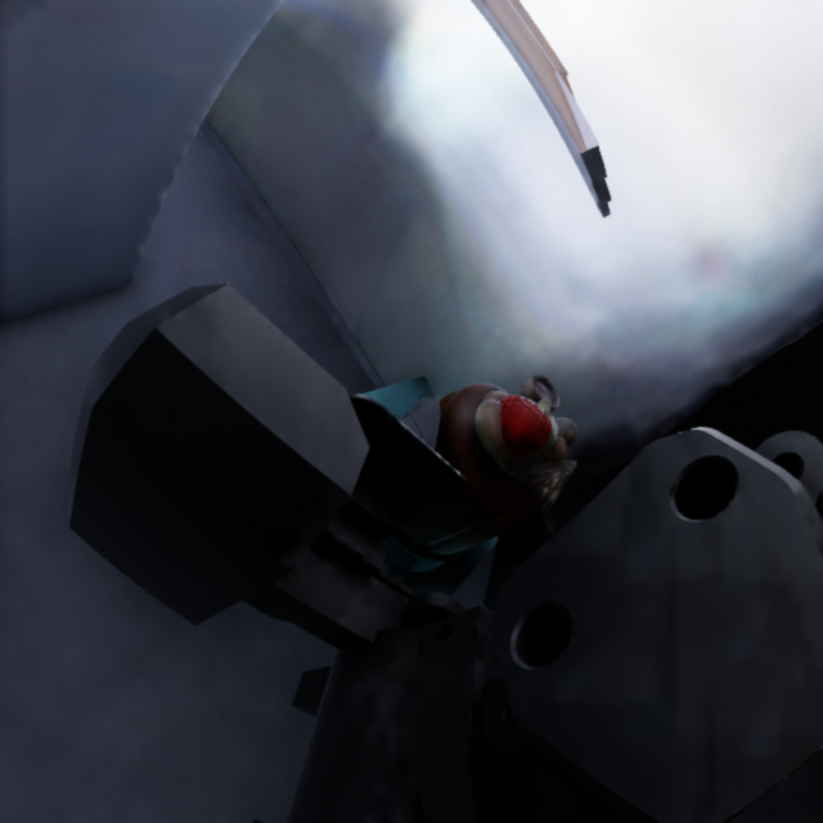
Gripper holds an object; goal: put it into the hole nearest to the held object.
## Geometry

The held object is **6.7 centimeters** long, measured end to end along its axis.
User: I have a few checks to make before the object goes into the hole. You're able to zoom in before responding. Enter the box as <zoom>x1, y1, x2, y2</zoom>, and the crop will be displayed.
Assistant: <zoom>230, 350, 660, 780</zoom>
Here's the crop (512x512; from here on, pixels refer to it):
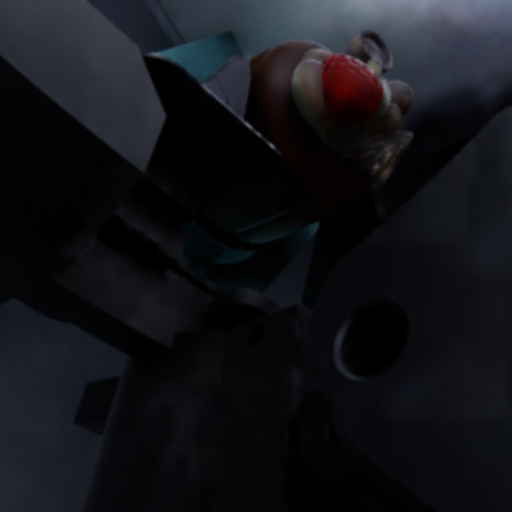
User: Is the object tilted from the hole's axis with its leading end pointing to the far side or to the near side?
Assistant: far side
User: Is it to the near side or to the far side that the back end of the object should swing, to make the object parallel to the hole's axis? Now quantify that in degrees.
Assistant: 5 degrees to the far side
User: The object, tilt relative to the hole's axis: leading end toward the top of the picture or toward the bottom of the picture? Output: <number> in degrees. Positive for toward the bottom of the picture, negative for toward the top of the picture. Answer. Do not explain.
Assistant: 0
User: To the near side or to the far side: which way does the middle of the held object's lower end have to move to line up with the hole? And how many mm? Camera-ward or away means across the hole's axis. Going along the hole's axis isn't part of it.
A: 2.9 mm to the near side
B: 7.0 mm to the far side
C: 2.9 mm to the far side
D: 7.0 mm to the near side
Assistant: D
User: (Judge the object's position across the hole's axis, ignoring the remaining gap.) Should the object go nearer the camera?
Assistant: Yes
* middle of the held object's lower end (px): (235, 164)
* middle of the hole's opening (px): (214, 171)
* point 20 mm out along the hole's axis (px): (256, 151)
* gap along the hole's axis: 4.3 mm
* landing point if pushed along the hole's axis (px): (227, 168)
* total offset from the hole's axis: 7.0 mm
